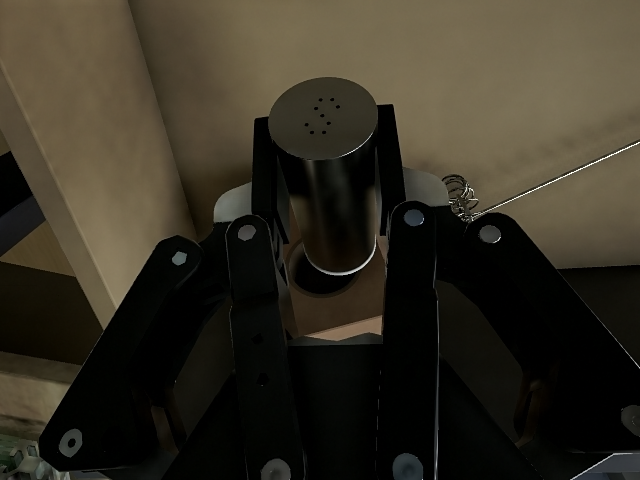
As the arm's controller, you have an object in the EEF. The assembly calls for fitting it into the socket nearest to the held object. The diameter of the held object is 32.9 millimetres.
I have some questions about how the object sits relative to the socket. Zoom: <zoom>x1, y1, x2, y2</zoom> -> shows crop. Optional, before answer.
<zoom>160, 80, 510, 430</zoom>
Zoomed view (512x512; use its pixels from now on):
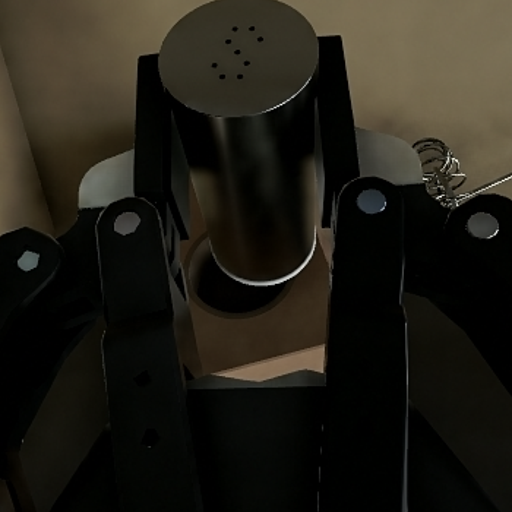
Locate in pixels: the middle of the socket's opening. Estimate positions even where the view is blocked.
(239,267)
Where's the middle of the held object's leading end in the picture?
(262,237)
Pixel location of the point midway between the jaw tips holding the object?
(243,68)
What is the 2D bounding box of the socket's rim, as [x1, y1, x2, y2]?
[189, 225, 290, 312]
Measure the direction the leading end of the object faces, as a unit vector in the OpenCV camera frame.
[0.11, 0.46, 0.88]
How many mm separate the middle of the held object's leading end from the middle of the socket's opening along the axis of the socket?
16.2 mm
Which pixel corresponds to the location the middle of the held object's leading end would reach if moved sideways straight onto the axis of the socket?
(233,241)
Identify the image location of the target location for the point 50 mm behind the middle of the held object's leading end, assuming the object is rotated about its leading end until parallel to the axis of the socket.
(245,127)
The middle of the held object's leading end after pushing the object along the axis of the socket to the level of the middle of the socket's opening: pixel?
(266,263)
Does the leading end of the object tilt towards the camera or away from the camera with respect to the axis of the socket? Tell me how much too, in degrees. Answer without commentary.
Away, 6°
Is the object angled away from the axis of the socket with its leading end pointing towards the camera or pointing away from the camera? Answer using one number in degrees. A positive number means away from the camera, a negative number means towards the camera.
6
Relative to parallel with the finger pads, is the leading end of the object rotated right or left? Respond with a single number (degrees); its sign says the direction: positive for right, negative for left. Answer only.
0
